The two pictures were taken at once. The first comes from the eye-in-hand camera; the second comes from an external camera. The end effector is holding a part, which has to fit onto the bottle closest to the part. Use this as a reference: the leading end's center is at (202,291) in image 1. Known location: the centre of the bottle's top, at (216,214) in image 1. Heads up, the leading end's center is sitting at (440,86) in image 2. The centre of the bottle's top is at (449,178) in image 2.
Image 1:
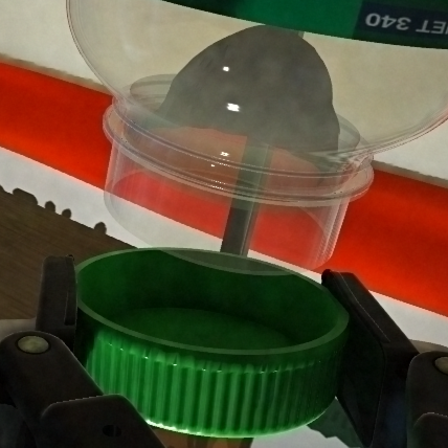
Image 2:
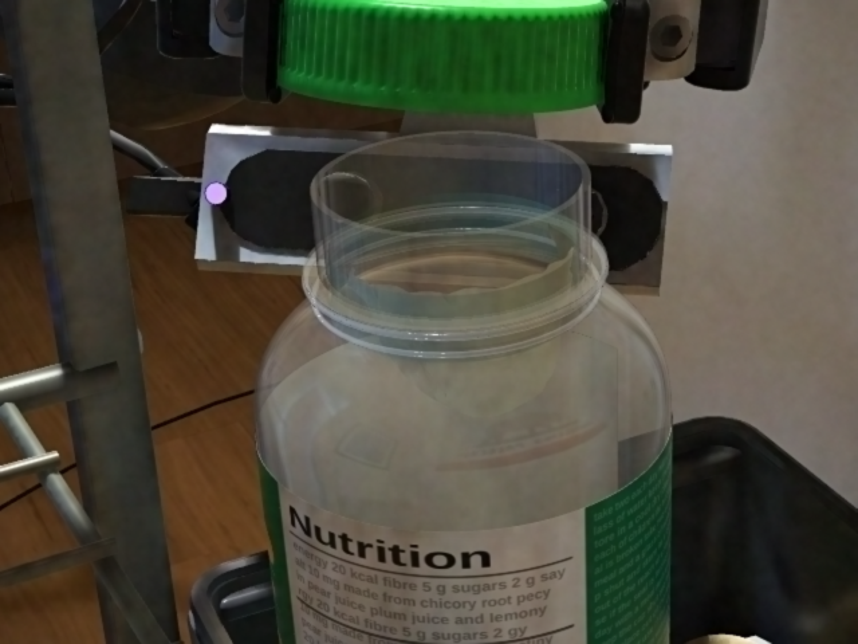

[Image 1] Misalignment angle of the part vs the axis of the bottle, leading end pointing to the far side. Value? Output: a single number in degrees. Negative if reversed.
+10
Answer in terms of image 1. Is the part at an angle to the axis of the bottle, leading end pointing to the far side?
yes
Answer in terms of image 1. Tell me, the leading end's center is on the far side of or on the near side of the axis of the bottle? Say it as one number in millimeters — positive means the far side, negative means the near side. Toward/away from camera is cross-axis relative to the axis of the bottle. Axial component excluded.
-9.4
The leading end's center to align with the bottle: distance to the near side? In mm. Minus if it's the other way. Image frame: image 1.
-9.4
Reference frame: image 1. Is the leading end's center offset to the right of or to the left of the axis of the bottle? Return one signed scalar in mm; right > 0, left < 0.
+1.0
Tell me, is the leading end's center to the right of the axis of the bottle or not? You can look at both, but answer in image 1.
yes
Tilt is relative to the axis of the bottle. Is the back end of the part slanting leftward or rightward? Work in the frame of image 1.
It slants rightward.
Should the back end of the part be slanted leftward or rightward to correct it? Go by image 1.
It should be slanted leftward.
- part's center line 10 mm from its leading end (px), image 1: (198,335)
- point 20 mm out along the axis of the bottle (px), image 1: (197,292)
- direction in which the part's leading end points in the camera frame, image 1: [0.06, -0.98, -0.18]
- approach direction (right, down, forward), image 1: [0.14, -0.92, -0.36]
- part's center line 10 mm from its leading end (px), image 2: (443,30)
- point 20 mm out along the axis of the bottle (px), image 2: (444,70)
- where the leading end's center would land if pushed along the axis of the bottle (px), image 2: (444,159)
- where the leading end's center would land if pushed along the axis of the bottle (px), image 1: (216,233)
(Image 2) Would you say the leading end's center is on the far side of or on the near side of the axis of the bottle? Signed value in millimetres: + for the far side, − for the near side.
+9.4
